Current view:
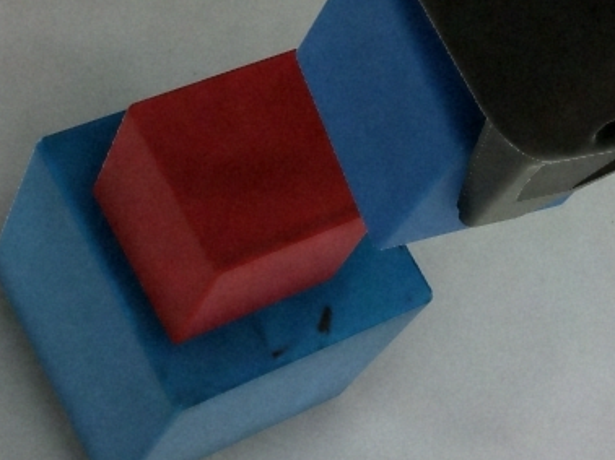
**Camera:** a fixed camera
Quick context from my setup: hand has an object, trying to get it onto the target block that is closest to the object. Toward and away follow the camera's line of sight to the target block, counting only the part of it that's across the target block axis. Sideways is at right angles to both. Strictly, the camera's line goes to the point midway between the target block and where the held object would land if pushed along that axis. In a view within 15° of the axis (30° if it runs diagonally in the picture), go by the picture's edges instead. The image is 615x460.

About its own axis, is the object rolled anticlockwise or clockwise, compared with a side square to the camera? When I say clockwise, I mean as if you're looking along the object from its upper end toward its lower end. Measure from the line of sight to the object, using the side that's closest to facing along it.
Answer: clockwise
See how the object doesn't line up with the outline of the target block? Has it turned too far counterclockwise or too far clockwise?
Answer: clockwise
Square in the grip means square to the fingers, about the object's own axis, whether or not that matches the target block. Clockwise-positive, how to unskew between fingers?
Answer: -6°
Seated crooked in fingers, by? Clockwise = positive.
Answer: +6°
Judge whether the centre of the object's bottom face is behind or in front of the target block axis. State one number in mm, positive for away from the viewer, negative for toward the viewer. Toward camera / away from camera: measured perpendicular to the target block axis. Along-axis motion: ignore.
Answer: -0.8
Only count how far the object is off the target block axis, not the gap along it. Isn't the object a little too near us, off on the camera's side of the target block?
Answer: Yes
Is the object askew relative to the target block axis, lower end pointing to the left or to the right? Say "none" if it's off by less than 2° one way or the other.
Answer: none
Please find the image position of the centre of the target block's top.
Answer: (261, 154)
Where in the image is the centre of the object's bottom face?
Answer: (429, 130)
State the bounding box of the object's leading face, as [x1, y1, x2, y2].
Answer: [291, 18, 563, 254]
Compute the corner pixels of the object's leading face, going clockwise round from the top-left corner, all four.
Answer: (291, 53), (479, 18), (563, 206), (374, 254)
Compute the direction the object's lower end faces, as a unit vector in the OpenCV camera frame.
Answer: [-0.37, 0.43, 0.82]
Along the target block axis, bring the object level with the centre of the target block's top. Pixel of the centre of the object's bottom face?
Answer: (355, 225)
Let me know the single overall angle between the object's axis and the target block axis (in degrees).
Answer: 0°
